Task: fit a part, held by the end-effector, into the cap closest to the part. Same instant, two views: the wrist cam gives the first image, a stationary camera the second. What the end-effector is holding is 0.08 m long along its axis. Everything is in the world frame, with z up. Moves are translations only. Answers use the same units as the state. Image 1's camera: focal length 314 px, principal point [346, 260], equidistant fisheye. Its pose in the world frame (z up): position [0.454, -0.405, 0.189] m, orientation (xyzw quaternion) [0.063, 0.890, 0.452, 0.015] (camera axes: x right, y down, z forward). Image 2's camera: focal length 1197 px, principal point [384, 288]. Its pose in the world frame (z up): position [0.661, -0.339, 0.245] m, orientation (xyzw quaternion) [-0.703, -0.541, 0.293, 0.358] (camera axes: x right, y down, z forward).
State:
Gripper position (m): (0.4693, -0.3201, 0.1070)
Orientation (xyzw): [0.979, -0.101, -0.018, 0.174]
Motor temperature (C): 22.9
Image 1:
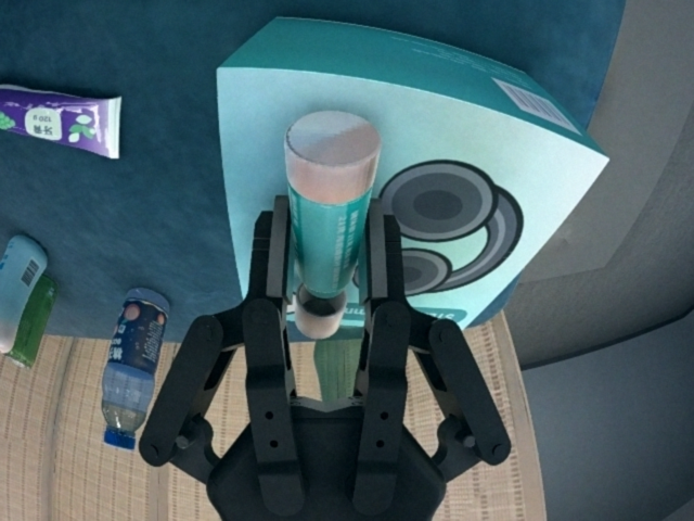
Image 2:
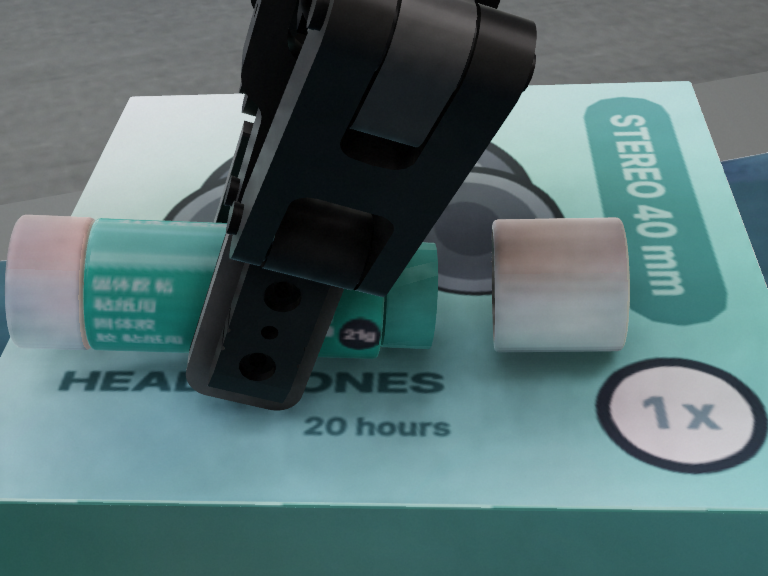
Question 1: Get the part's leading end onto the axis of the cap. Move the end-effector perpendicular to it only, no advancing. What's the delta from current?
(0.0003, -0.0001, 0.0024)

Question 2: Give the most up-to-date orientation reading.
[0.979, -0.101, -0.018, 0.174]
